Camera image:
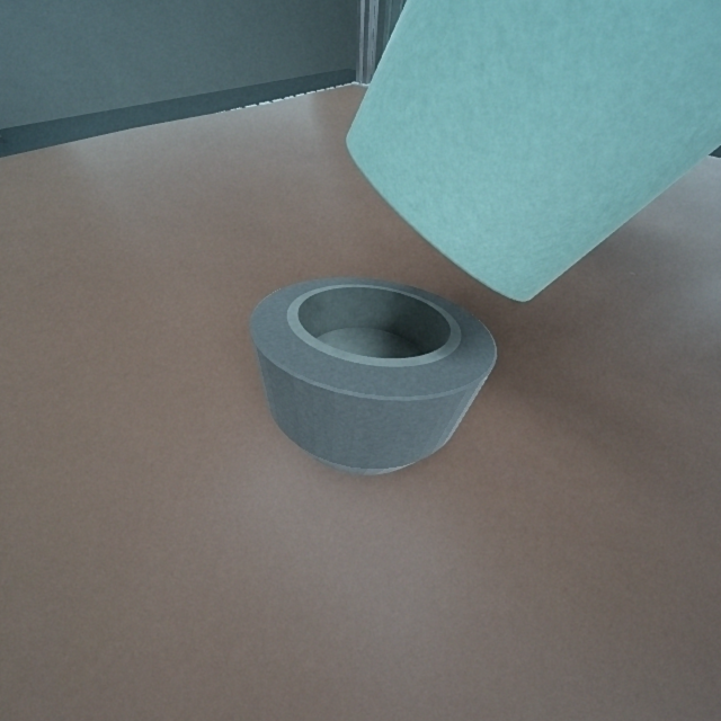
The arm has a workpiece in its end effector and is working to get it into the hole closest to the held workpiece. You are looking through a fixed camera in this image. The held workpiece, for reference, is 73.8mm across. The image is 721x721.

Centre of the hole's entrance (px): (374, 313)
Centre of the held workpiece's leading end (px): (447, 216)
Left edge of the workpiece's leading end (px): (350, 135)
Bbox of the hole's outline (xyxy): [297, 287, 450, 358]
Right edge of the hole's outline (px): (450, 327)
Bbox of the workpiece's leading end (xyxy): [345, 135, 529, 302]
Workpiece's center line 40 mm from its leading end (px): (602, 16)
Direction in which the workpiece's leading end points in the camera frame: [-0.48, 0.51, 0.71]
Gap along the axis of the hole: 4.40 cm
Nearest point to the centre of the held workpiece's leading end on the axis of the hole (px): (390, 207)
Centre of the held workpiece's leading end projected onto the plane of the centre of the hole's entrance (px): (414, 332)

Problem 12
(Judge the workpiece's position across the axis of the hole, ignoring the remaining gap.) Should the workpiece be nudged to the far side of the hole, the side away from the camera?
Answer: Yes

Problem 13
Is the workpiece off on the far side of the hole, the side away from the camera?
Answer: No

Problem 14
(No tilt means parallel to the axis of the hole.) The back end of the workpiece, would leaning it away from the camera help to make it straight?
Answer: Yes

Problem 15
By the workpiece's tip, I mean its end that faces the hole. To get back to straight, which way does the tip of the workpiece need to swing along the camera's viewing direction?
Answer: Toward the camera

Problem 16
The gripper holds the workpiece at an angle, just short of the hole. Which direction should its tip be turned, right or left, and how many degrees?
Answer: Right, 26 degrees

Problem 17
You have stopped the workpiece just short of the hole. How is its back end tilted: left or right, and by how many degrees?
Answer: Right, 26°
